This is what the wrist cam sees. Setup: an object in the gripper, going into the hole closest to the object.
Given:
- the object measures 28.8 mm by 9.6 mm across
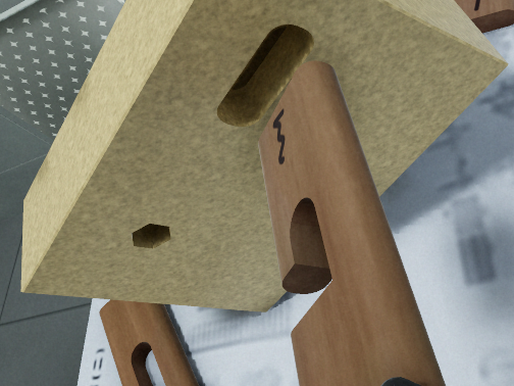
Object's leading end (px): (295, 111)
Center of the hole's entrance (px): (264, 79)
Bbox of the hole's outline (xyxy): [217, 24, 313, 126]
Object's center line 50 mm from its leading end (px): (343, 301)
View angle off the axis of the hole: 42°
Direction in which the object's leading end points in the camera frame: [-0.14, -0.68, 0.72]
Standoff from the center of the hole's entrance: 11 mm
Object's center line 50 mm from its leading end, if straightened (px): (376, 302)
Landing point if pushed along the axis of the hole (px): (282, 79)
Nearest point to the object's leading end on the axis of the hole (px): (276, 110)
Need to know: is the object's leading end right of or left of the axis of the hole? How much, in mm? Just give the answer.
Right, 4 mm
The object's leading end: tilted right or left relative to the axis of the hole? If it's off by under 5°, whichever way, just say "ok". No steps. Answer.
Right
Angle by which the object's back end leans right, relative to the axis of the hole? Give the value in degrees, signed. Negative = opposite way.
-6
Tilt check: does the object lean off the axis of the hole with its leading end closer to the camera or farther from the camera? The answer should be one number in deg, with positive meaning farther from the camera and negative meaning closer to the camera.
5
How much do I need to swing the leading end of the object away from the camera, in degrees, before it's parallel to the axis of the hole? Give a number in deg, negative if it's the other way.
-5
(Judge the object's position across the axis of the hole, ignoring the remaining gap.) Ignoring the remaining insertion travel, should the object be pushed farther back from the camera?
No.
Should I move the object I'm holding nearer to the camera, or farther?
I should move it nearer.
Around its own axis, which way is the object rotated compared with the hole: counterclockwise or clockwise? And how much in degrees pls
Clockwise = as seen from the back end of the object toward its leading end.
Counterclockwise, 9°
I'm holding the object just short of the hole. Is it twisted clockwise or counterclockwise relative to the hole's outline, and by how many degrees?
Counterclockwise, 9 degrees.
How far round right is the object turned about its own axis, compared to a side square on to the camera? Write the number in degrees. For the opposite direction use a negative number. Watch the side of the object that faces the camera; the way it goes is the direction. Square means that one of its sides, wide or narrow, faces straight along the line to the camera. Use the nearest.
36
